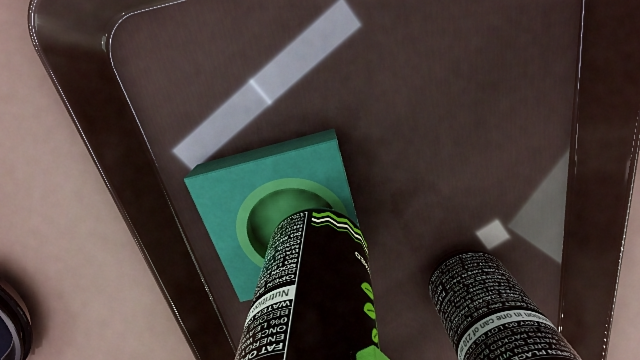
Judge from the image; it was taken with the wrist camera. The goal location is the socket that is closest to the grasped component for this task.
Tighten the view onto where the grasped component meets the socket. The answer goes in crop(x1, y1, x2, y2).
crop(180, 90, 450, 360)
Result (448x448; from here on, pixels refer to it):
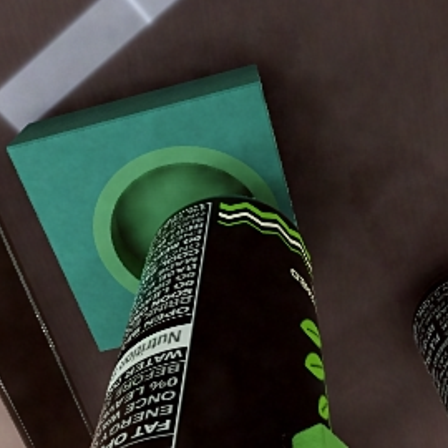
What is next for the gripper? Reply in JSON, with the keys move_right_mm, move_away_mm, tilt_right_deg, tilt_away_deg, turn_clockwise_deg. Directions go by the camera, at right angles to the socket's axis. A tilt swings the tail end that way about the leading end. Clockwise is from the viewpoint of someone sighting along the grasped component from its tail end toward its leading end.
{"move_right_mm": -15.0, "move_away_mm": 0.2, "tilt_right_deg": 3, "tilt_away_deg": -4, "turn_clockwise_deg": 0}
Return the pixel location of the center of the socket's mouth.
[188, 233]
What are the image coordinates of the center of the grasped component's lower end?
[230, 247]
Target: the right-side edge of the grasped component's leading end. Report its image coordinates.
[294, 251]
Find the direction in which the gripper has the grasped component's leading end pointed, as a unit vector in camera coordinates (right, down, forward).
[0.05, -0.45, 0.89]
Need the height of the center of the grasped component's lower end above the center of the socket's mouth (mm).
8.2 mm
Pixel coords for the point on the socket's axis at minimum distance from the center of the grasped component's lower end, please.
[186, 245]
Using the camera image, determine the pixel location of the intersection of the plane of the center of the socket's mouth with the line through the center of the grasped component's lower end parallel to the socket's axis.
[230, 234]
